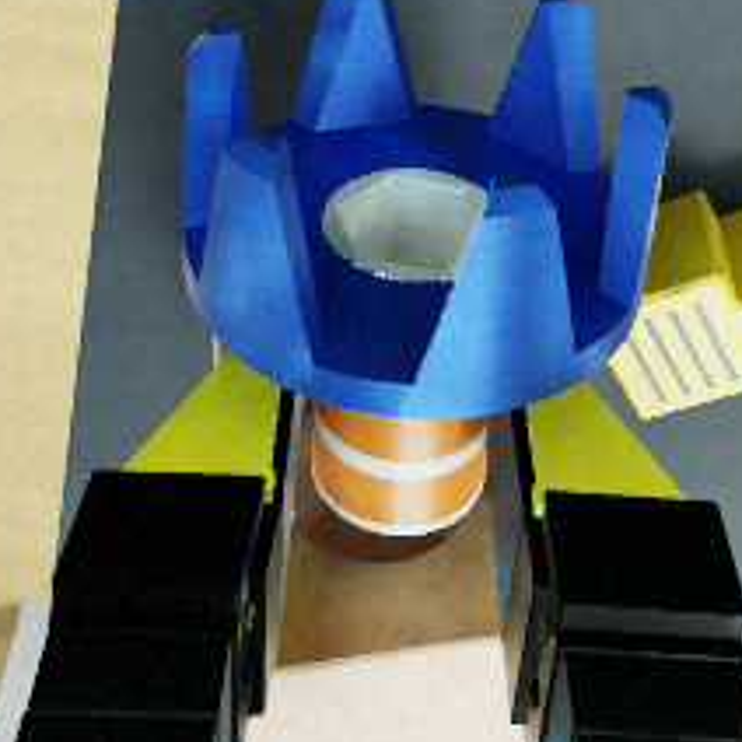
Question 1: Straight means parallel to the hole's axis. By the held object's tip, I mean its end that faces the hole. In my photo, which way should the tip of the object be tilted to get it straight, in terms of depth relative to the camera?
Away from the camera
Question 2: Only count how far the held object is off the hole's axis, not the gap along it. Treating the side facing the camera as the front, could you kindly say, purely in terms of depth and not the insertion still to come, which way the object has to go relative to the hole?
Toward the back
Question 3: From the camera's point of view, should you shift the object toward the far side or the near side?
The far side
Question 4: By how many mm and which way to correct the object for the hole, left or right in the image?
3 mm left
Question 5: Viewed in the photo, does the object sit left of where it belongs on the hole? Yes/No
No
